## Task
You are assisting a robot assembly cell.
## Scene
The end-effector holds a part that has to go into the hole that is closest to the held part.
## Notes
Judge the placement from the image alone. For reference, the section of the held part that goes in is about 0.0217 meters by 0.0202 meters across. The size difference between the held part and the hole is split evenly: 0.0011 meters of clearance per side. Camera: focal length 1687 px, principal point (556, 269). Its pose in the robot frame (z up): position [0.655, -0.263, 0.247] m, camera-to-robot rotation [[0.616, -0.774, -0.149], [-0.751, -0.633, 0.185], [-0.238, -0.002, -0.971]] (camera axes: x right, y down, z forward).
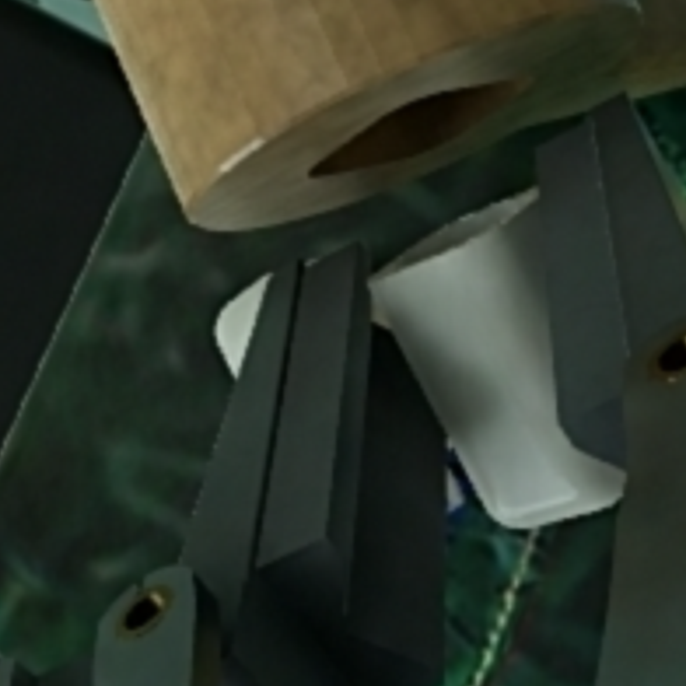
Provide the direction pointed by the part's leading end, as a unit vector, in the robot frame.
[0.42, 0.87, 0.26]

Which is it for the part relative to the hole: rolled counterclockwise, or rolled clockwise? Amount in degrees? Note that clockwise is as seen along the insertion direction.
Clockwise, 7.5 deg

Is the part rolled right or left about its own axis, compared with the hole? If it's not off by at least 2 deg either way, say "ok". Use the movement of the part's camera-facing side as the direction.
Right

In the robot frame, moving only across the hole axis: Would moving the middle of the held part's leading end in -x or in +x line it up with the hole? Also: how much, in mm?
+x, 2 mm

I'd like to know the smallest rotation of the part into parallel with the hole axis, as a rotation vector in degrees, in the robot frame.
[-14, 7, 0]

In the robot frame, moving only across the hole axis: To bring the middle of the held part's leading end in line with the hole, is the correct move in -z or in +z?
+z

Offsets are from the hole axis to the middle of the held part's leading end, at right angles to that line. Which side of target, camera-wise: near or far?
Far.

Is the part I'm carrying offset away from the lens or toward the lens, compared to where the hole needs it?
It's offset away from the lens.

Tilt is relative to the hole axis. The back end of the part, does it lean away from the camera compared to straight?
Yes

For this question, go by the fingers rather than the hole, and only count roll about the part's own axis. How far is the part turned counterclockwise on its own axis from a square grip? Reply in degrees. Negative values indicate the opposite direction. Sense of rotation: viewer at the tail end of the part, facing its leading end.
22.5

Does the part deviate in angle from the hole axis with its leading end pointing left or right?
Left

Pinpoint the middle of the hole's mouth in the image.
(421, 127)

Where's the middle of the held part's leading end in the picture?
(460, 230)

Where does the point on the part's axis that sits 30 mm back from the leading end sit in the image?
(578, 451)

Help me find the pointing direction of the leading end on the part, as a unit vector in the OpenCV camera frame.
[-0.46, -0.88, -0.15]

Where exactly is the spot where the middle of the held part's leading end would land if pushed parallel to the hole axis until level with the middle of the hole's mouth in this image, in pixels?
(419, 137)

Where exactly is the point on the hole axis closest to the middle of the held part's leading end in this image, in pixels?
(463, 221)
